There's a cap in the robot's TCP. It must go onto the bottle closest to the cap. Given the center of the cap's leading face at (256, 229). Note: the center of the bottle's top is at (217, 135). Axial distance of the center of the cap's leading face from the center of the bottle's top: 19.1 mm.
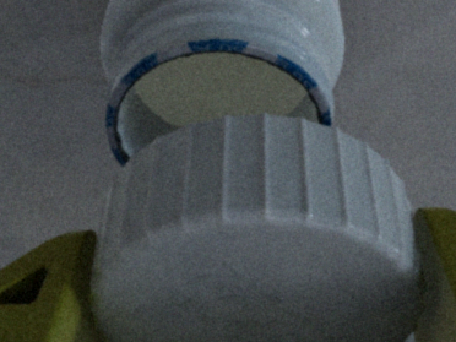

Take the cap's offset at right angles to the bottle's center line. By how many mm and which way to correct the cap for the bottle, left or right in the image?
6 mm left
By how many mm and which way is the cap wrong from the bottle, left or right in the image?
6 mm right
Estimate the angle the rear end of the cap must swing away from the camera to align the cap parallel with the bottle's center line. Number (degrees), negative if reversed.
1
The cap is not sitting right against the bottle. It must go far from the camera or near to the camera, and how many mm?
Far from the camera, by 1 mm.
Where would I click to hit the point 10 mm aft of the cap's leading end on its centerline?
(257, 290)
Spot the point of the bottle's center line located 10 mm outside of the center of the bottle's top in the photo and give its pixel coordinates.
(216, 183)
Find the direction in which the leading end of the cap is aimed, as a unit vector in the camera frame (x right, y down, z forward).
[-0.07, -0.75, 0.66]
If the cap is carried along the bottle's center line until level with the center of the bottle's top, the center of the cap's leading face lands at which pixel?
(254, 132)
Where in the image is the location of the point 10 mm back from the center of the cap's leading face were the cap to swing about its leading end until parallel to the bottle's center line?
(258, 290)
